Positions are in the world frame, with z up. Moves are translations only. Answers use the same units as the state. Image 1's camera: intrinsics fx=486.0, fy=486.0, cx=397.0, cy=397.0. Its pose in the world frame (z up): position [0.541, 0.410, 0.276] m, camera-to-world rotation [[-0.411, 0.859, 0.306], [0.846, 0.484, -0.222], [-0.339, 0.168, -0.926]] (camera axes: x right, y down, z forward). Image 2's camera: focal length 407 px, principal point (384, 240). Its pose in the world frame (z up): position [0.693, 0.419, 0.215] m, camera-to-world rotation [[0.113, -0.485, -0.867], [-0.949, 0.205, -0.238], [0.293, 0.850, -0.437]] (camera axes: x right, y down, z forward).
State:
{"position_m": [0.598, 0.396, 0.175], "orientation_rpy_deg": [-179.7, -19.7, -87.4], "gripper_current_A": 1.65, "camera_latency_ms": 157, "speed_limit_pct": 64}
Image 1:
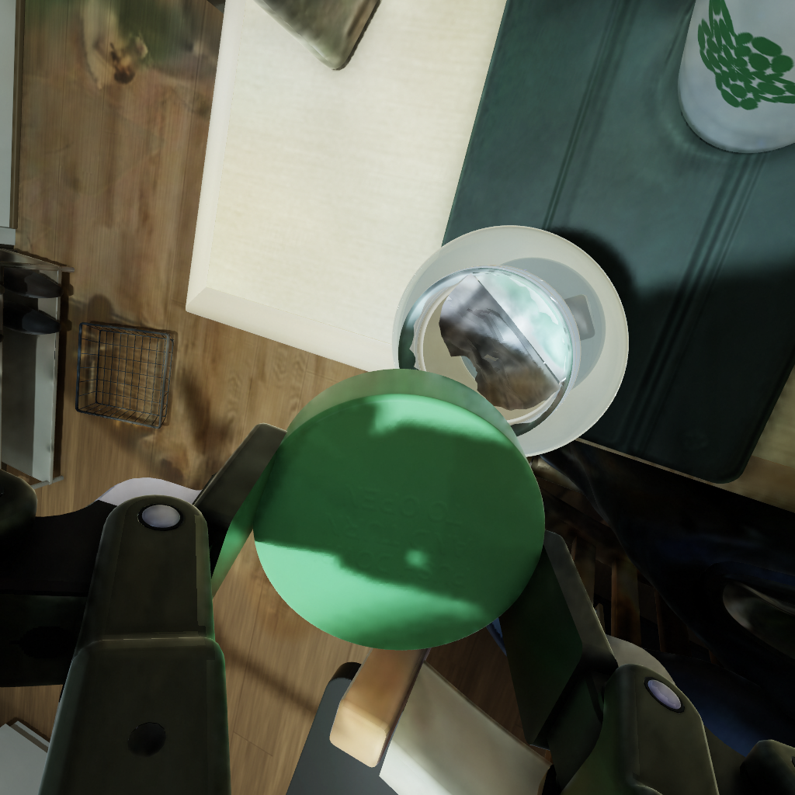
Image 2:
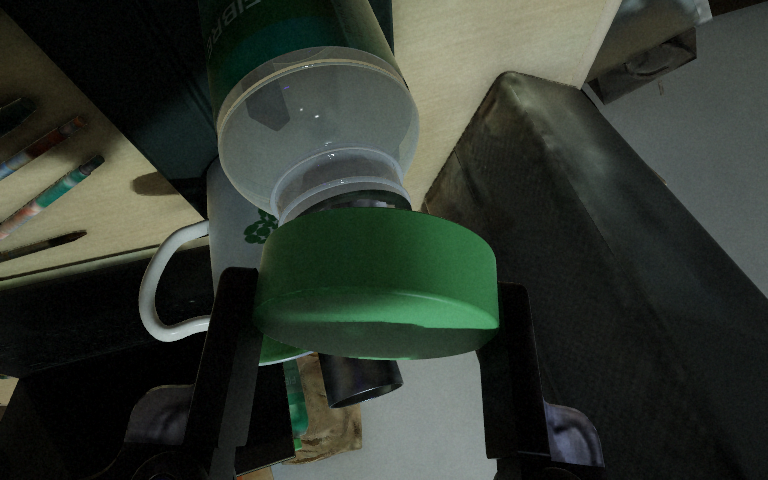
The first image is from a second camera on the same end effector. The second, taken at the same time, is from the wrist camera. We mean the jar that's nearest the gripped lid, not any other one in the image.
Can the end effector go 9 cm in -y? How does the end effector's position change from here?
[0.000, -0.090, 0.000]
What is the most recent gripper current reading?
1.65 A
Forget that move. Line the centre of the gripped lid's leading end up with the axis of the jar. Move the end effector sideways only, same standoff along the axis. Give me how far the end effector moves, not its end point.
[-0.032, -0.001, 0.000]
